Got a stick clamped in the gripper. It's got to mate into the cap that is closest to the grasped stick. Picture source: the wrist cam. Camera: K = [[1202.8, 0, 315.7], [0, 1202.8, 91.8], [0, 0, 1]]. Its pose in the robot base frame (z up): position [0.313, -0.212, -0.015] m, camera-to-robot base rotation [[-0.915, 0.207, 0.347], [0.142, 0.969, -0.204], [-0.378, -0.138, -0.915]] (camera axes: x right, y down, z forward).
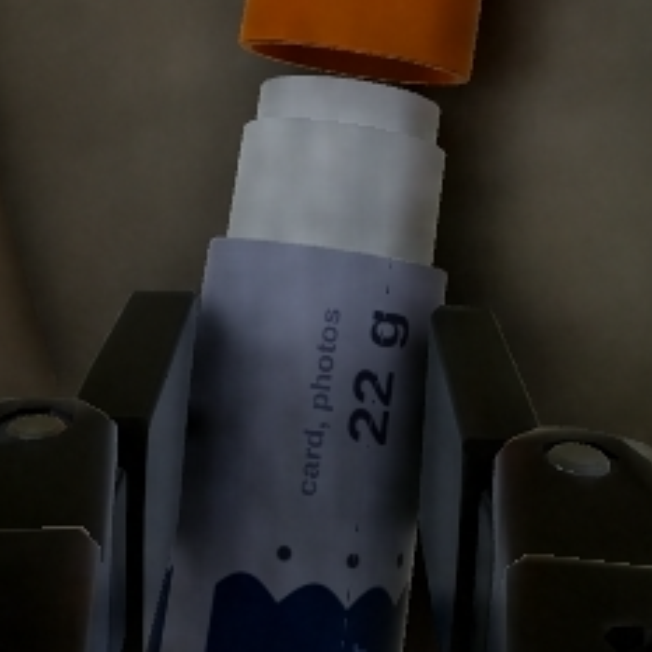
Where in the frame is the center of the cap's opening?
(353, 64)
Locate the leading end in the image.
(350, 99)
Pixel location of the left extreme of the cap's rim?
(250, 47)
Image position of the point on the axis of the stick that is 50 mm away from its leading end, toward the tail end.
(286, 556)
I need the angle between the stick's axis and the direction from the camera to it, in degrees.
78 degrees
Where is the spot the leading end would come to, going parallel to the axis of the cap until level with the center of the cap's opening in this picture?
(355, 64)
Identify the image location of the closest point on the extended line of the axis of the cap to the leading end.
(348, 99)
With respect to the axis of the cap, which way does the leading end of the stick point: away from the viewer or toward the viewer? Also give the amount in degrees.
Away, 7 degrees
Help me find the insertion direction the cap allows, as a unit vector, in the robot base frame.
[-0.32, -0.95, 0.00]
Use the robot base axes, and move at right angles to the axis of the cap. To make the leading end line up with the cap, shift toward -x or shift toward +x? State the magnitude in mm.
+x, 0.3 mm
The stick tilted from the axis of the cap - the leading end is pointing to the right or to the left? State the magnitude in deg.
Left, 1 degree
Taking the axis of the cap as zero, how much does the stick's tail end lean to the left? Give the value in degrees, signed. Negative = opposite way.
-1
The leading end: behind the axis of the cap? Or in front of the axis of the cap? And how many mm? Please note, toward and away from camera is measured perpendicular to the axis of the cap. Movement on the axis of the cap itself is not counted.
Hard to tell from this view: probably between 9.0 mm in front and 4.0 mm behind. I'd look again from closer, or from another side.
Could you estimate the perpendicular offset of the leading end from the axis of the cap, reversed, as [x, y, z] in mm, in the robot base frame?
[0.3, -0.1, 0.0]
